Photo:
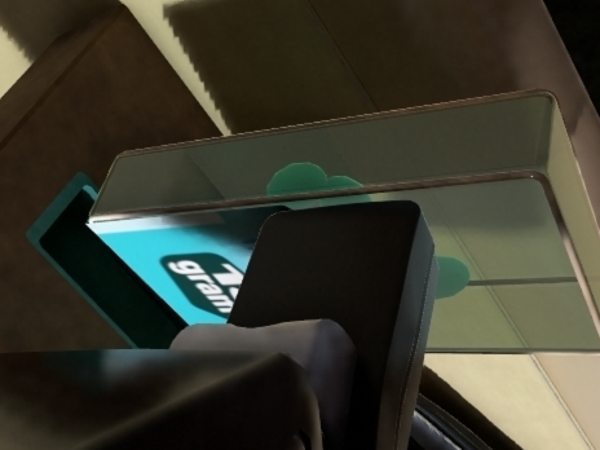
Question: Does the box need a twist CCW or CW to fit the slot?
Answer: It needs an 11° twist CW.
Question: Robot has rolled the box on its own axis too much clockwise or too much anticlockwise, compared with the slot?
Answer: anticlockwise
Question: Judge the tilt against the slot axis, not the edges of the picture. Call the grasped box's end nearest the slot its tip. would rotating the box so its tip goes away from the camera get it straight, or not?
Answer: yes
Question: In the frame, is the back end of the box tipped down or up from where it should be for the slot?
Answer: down
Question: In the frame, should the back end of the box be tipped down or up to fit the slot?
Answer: up
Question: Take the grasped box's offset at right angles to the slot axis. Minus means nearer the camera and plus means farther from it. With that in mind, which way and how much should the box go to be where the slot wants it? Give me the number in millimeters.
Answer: -0.9 mm
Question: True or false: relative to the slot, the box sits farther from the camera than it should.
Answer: True
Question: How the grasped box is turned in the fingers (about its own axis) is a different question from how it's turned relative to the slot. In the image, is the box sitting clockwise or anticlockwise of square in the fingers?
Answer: anticlockwise
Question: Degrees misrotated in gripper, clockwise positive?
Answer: -10°
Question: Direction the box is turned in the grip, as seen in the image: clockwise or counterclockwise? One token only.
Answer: counterclockwise
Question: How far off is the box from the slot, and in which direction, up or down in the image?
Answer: 6.0 mm up
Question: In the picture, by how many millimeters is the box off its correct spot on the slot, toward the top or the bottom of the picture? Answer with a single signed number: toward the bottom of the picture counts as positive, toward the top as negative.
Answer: -6.0 mm
